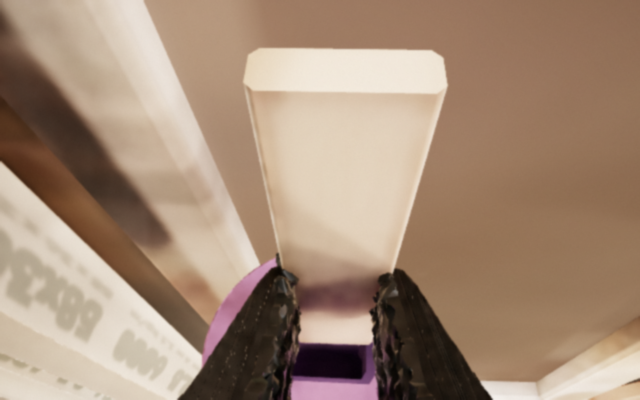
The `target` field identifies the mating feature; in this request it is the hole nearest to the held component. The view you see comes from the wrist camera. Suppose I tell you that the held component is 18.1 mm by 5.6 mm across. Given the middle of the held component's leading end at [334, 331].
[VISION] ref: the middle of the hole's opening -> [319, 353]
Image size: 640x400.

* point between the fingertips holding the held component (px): [336, 282]
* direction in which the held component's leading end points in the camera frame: [0.02, 0.54, 0.84]
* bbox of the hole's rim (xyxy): [270, 329, 366, 379]
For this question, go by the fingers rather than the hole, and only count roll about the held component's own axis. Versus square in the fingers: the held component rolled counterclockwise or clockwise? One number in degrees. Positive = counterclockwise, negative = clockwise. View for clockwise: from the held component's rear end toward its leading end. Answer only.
-0.6
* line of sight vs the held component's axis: 16.5°
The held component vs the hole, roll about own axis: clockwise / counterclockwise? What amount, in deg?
counterclockwise, 0.8°
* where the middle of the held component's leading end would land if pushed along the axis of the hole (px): [335, 344]
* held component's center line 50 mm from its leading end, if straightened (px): [333, 231]
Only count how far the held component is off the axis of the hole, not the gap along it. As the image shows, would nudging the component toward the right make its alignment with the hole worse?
Yes
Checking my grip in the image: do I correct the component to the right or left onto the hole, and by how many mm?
Left, 4.0 mm
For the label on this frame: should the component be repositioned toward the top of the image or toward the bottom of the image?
Bottom
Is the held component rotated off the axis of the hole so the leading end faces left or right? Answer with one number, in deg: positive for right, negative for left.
-0.9
